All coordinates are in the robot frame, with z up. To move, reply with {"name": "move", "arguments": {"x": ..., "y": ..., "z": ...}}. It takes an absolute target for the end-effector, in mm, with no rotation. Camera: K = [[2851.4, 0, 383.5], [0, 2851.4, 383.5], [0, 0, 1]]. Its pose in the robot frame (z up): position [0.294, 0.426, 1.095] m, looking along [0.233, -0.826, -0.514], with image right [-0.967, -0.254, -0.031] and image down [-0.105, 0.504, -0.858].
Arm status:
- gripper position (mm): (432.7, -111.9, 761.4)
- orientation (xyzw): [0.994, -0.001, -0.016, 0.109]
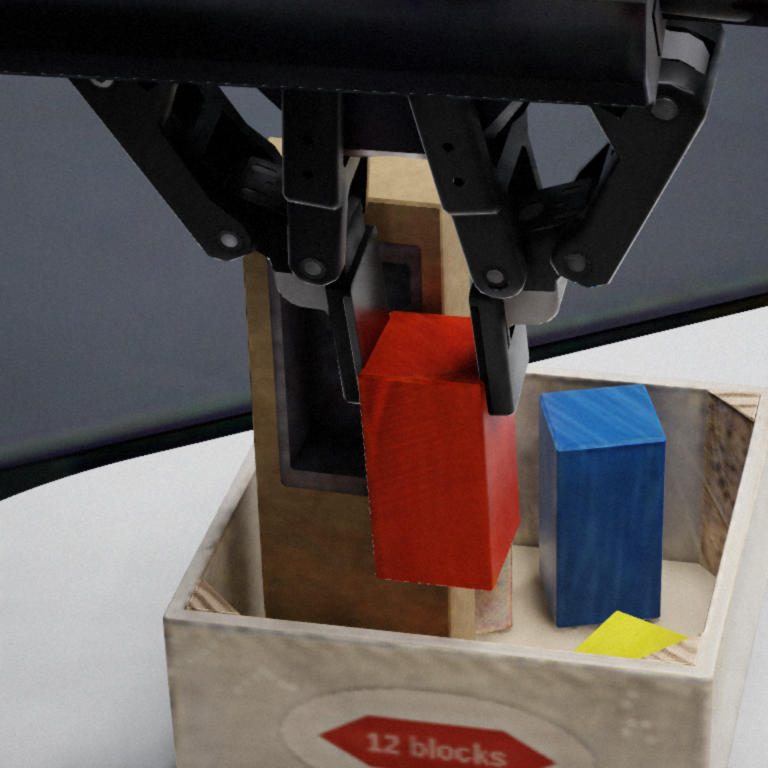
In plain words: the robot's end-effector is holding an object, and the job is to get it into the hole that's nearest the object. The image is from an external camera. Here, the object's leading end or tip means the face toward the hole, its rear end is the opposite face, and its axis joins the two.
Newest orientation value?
[0.994, -0.001, -0.016, 0.109]
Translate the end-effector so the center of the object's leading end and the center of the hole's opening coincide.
{"name": "move", "arguments": {"x": 459.6, "y": -114.7, "z": 769.4}}
